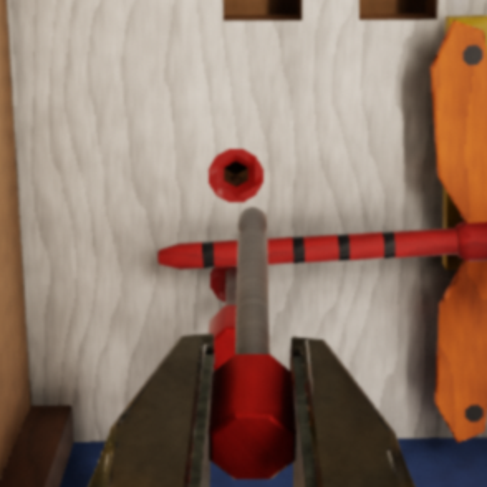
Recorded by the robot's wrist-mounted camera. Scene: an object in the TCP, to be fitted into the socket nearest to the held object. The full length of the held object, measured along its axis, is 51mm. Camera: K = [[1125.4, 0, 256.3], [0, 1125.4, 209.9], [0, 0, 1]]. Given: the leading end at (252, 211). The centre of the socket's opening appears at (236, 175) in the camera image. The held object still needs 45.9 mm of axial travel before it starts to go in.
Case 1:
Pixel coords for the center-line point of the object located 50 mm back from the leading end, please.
(252, 443)
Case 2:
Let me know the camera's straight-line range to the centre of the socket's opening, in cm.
20.6 cm
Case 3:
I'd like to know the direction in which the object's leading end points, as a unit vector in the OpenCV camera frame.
[0.00, -0.48, 0.88]
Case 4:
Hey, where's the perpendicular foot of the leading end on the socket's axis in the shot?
(235, 247)
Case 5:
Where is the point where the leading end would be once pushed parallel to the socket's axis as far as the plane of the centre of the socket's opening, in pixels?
(249, 146)
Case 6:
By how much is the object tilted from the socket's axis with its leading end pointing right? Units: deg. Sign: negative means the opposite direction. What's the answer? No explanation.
1
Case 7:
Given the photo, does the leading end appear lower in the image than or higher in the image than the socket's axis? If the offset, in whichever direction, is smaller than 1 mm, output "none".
Higher
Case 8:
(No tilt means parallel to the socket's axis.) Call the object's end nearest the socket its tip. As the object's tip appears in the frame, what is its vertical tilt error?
Tip tilted up
